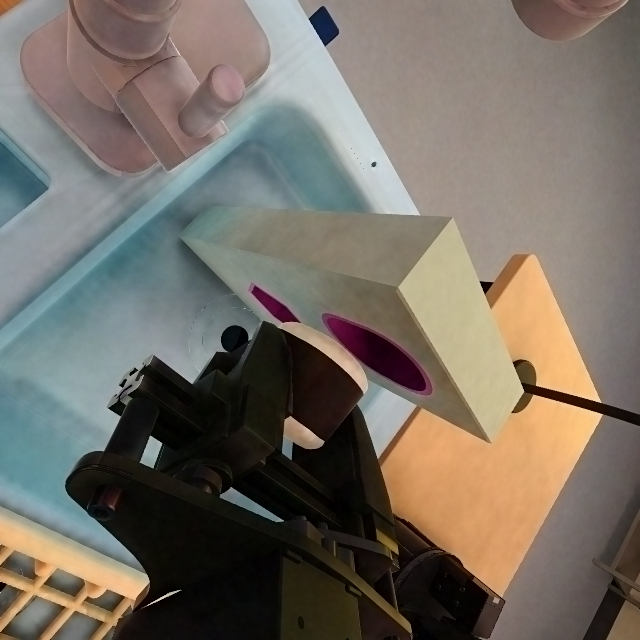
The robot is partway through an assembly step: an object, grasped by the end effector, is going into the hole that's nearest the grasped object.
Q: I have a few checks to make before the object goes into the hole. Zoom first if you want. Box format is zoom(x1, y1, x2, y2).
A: zoom(180, 230, 430, 480)
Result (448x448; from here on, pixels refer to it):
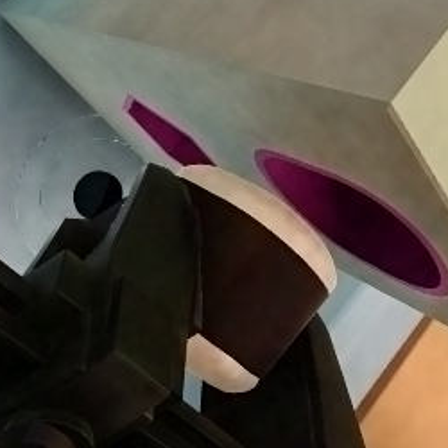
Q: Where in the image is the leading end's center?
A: [271, 209]
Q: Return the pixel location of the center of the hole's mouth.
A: [350, 223]
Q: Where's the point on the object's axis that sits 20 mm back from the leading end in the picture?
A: [208, 289]
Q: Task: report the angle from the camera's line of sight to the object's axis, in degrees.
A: 79 degrees
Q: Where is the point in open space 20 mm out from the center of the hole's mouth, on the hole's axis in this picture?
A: [291, 302]
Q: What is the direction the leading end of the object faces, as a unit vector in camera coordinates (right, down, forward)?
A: [0.61, -0.76, 0.23]
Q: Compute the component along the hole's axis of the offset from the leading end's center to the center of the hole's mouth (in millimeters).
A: 8.3 mm
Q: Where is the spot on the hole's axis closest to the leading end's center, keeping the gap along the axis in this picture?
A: [326, 255]
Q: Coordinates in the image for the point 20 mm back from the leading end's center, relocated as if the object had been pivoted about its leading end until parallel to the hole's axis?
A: [207, 289]
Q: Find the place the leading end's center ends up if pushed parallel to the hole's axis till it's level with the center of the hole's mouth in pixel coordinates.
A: [296, 177]
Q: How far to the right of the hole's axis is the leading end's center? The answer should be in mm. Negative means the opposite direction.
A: -14.3
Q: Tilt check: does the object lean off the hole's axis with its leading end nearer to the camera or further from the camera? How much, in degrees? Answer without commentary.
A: 0 degrees
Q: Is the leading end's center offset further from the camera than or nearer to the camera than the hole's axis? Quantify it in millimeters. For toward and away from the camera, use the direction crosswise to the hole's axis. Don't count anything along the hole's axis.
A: nearer, 2.7 mm
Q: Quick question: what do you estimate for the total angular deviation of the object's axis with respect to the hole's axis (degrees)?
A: 1 degree
